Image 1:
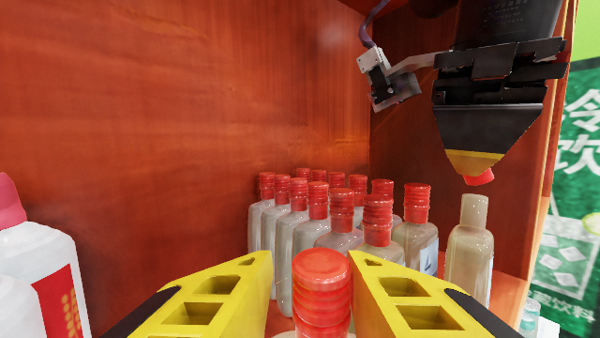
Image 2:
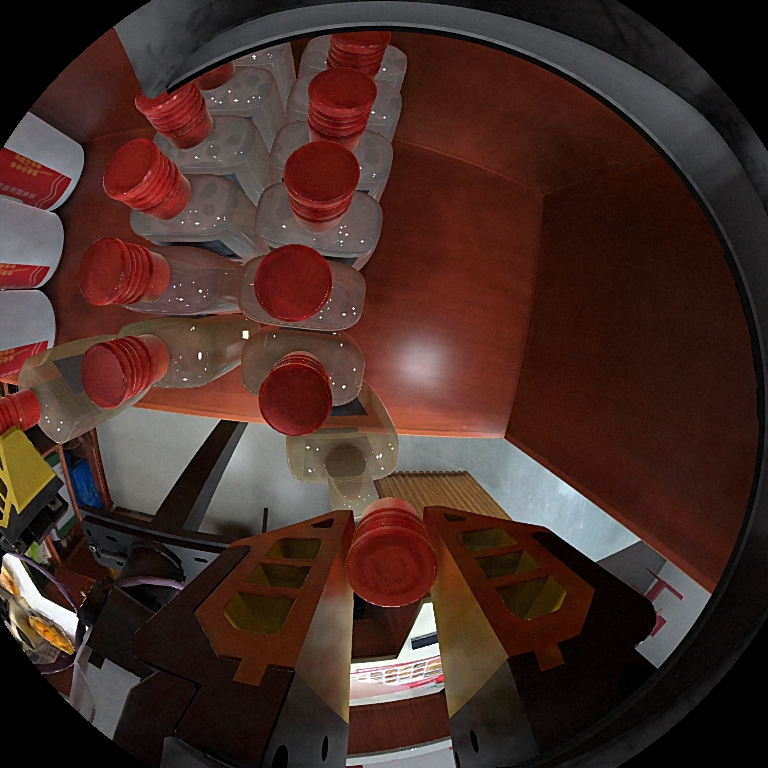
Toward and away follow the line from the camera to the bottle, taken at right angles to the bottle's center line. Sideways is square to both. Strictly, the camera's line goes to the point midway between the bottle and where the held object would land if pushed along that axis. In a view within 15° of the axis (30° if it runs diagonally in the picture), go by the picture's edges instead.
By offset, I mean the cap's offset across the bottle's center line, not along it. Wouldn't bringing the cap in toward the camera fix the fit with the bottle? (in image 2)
Yes
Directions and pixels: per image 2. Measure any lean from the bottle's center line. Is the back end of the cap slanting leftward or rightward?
It slants leftward.
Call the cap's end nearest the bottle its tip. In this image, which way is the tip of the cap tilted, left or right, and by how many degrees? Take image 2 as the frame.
Right, 7 degrees
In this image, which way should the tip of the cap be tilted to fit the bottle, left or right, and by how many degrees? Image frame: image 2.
Left, 7 degrees
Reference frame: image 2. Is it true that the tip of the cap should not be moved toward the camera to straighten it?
No
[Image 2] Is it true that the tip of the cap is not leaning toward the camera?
Yes
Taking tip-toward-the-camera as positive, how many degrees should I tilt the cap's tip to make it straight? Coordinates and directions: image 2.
24 degrees
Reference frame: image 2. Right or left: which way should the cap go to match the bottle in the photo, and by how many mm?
Left, 9.7 mm
